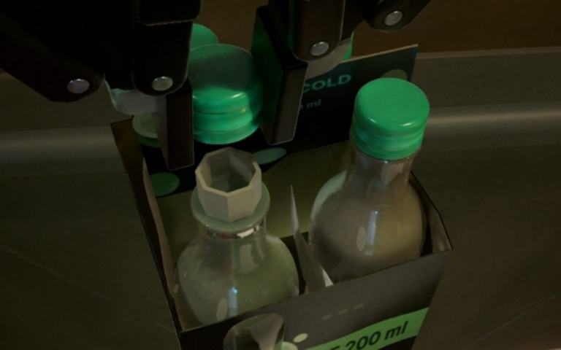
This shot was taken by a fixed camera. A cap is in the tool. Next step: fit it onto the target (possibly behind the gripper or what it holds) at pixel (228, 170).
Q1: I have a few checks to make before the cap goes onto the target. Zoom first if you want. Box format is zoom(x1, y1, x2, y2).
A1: zoom(110, 10, 310, 210)
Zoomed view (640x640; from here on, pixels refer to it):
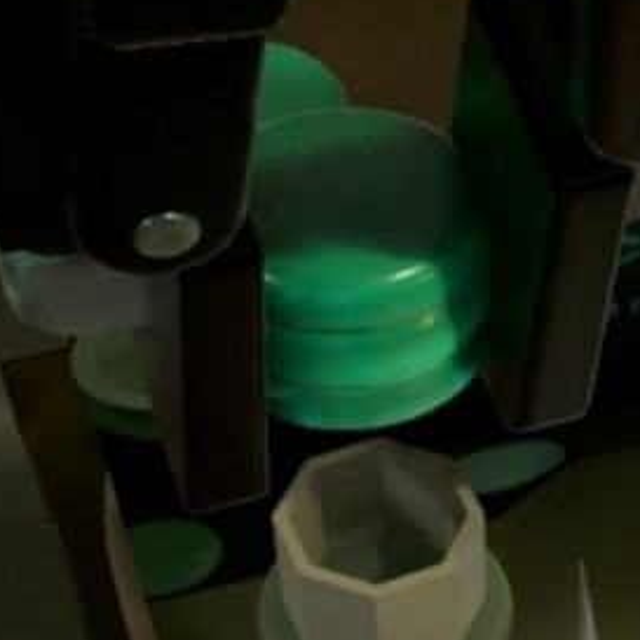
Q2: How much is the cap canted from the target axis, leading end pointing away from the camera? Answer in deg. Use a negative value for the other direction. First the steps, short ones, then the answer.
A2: If it were straight, the cap would be seen about 45° from end-on
It's seen about 47° from end-on
Its rear end leans 47 - 45 = 2° further from the camera, so its leading end points nearer to the camera
=> -2
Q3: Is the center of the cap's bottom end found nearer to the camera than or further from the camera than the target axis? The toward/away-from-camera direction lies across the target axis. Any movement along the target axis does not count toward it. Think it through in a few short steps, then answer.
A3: Leading end at (352, 333), target at (378, 514)
Gap along the axis ≈ 20.8 mm
Pushed straight on, it lands at (362, 484)
Its miss has a component of 31.1 px further from the camera
Scale that way ≈ 7.71 px/mm
Offset = 31.1 / 7.71 = 4.0 mm
=> Further
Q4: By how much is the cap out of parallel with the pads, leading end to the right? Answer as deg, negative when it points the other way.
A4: 1
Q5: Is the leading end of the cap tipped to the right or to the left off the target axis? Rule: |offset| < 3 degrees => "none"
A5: none
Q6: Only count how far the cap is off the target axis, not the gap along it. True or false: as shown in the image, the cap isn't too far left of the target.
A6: False
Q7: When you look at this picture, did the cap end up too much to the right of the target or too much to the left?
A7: left
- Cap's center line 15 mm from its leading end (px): (341, 204)
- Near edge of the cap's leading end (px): (357, 433)
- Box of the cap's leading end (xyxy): [211, 241, 492, 433]
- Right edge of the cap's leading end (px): (492, 324)
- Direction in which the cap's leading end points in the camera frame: [-0.01, 0.67, 0.75]
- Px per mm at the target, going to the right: 10.3
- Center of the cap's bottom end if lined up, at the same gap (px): (369, 363)
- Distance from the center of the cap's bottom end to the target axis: 4.3 mm
